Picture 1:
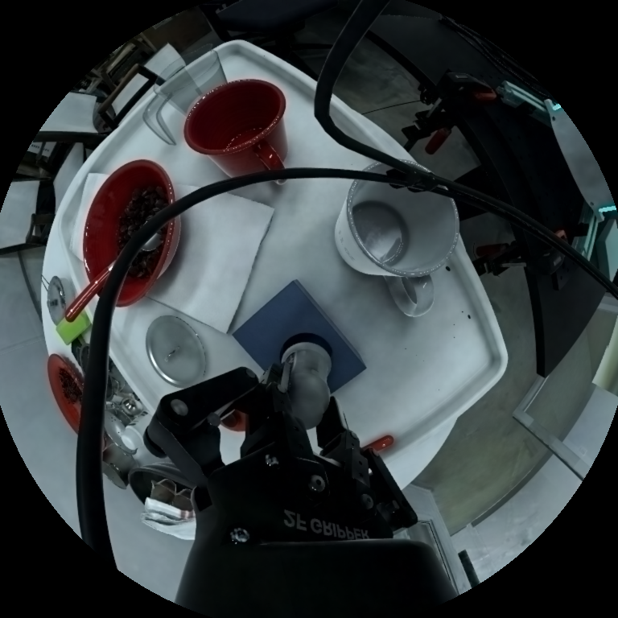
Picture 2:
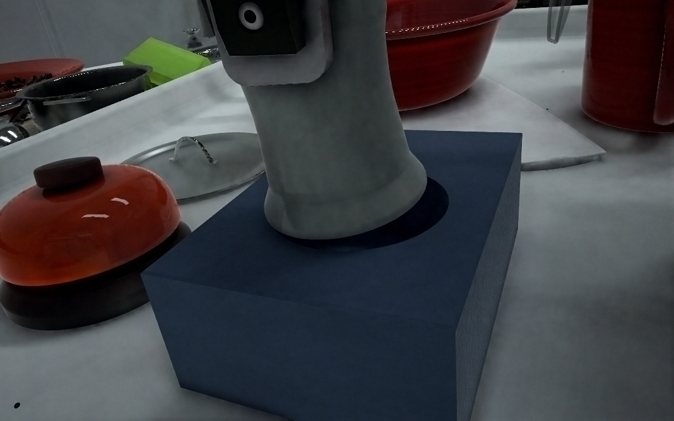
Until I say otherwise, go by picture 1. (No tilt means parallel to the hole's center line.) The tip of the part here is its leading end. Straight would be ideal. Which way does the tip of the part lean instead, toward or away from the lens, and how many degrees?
Toward the lens, 6°

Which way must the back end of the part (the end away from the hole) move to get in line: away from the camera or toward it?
Toward it

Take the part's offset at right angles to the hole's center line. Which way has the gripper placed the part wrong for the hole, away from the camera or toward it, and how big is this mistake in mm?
Away from the camera, 3.6 mm.

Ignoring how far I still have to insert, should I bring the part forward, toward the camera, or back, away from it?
I should bring it forward.
